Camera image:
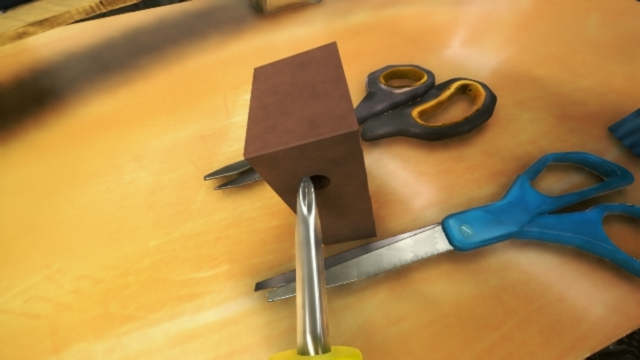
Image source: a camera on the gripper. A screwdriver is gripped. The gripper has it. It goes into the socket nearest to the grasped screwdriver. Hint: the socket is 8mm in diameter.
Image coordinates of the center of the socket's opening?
(316, 183)
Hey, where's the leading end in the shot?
(305, 179)
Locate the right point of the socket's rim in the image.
(330, 181)
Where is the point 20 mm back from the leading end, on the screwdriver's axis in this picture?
(309, 257)
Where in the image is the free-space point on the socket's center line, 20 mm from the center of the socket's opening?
(323, 255)
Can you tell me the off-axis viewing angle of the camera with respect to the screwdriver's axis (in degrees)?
60
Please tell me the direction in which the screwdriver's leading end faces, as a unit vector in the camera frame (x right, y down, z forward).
[-0.07, -0.87, 0.49]
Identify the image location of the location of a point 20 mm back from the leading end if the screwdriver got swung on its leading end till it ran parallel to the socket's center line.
(311, 256)
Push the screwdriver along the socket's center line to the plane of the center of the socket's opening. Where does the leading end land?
(305, 176)
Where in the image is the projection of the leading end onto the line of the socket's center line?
(317, 185)
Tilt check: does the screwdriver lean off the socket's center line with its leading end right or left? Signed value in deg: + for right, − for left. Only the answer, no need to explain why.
1
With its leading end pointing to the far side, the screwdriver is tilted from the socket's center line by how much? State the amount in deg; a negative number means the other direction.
-3
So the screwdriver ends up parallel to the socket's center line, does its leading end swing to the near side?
no
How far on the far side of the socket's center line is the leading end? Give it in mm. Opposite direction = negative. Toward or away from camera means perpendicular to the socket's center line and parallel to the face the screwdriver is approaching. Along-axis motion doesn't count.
-3.9
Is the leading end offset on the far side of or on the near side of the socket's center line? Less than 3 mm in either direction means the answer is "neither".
near side
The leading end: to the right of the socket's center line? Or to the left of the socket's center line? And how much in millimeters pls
2.9 mm left
